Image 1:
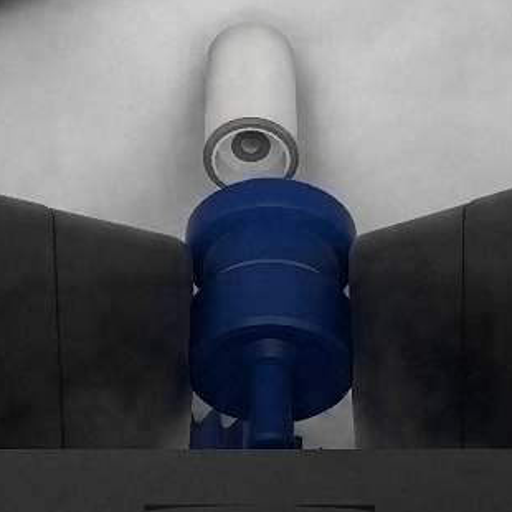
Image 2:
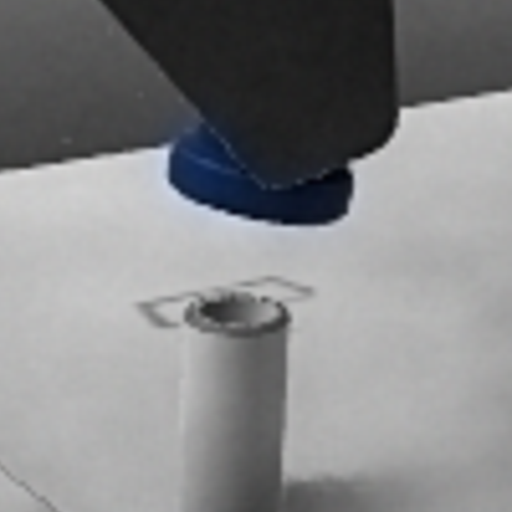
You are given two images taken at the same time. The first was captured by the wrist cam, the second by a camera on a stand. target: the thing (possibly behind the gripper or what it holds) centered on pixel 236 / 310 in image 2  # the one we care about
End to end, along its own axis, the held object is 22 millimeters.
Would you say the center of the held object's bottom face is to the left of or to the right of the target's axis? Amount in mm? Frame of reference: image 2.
Right, 1.3 mm
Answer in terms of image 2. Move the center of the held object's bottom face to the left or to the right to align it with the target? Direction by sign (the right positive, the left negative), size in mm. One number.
-1.3
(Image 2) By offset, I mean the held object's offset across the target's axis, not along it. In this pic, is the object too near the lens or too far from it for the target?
Too far
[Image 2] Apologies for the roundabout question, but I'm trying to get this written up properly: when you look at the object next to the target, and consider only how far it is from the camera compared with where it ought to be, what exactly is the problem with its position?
It's too far from the camera
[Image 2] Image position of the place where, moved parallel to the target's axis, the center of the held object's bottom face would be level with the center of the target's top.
[253, 302]
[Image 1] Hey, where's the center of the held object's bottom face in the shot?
[270, 233]
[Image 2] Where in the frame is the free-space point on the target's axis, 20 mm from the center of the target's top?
[241, 55]
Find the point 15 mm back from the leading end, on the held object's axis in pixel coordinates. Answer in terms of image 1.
[270, 374]
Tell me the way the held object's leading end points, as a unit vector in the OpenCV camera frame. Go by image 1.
[0.04, -0.67, 0.74]
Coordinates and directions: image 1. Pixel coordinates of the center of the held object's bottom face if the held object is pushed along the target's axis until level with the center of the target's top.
[270, 175]
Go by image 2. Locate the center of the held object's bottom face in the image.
[256, 197]
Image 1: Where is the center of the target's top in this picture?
[250, 160]
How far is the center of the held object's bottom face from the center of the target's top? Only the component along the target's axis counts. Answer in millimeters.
8.5 mm
